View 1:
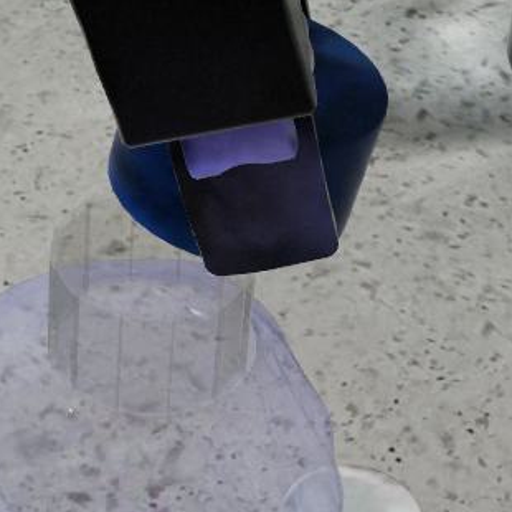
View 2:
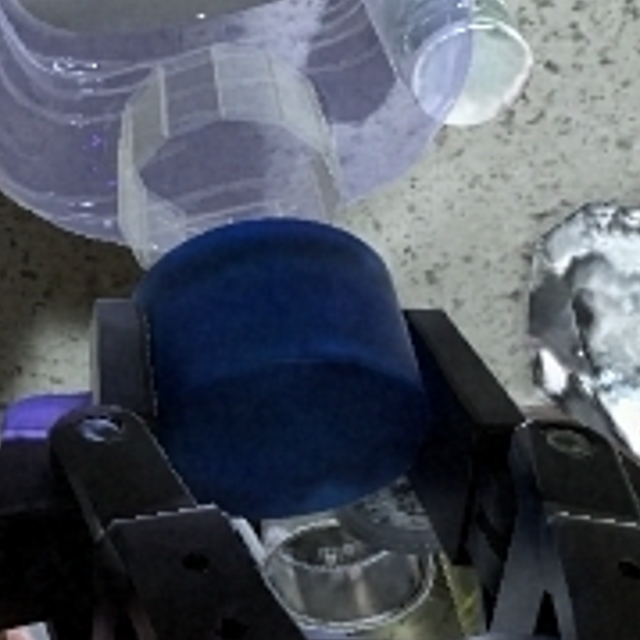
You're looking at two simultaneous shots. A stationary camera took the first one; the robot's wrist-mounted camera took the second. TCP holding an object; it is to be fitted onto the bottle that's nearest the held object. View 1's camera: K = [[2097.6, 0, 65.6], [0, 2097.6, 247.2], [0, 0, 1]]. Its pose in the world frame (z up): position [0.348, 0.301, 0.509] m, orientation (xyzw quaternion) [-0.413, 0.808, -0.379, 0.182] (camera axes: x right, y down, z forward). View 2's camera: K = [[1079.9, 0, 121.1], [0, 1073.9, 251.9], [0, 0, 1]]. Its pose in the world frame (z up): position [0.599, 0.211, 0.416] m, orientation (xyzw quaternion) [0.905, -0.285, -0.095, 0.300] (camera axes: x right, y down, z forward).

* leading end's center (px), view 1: [225, 195]
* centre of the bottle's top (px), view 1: [153, 251]
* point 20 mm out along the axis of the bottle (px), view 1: [159, 159]
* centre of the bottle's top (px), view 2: [231, 210]
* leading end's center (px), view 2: [259, 305]
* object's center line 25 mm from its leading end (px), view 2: [282, 440]
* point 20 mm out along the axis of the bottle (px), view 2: [242, 289]
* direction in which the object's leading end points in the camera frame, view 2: [-0.05, -0.74, 0.67]
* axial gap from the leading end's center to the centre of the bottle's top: 9.0 mm
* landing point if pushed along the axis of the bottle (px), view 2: [253, 271]
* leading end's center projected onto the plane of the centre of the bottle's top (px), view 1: [222, 235]
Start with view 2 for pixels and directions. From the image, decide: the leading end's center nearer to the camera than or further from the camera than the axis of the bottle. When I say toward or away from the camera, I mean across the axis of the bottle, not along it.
further
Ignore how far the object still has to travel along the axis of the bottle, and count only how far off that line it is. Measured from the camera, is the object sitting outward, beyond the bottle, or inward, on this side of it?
Outward
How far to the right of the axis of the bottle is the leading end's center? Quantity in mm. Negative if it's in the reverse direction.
+2.0
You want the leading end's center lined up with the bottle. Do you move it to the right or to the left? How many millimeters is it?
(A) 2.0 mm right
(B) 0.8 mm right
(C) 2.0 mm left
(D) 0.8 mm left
C
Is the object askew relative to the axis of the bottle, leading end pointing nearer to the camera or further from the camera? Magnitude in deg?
nearer, 11 deg
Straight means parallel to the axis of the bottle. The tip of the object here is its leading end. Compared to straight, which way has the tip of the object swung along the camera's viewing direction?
Toward the camera
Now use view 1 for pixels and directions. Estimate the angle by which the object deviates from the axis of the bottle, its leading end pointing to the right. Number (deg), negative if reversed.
-11
